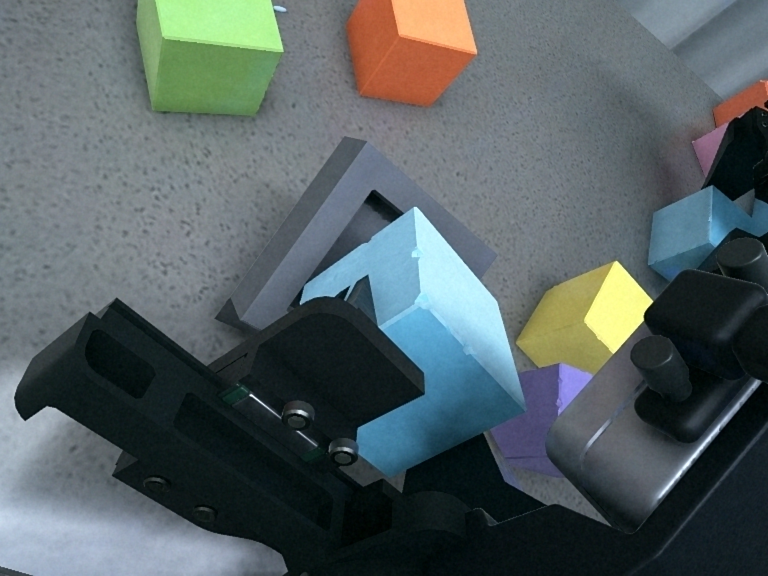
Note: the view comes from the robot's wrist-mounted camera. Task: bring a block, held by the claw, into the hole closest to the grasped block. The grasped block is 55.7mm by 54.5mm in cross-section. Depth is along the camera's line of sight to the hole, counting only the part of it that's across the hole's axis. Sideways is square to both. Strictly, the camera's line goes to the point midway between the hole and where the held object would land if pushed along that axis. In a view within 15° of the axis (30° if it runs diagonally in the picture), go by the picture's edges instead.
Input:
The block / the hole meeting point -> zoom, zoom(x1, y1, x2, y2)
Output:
zoom(170, 90, 530, 450)
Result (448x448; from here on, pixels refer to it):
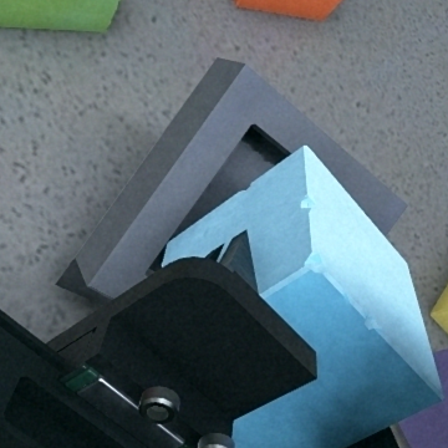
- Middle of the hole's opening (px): (263, 243)
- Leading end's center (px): (287, 252)
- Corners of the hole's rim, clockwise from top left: (253, 122), (369, 216), (272, 349), (143, 274)
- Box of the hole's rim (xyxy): [143, 122, 369, 349]
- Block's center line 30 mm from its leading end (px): (289, 314)
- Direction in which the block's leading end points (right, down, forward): [0.01, -0.57, 0.82]
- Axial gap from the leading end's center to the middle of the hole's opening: 16 mm
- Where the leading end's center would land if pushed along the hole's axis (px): (267, 236)
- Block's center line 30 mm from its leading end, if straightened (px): (332, 288)
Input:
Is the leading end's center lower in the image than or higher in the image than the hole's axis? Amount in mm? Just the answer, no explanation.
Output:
Higher, 3 mm
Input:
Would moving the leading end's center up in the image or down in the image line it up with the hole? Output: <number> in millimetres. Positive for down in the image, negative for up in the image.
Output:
3
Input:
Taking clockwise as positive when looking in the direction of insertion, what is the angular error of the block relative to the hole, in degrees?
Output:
9°
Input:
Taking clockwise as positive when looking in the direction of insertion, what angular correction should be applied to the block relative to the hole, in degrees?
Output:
-9°
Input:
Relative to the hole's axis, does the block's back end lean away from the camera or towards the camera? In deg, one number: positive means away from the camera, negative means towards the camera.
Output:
-8
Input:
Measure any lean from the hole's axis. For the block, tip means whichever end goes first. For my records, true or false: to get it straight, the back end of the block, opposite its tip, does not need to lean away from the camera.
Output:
False
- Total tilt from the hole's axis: 27°
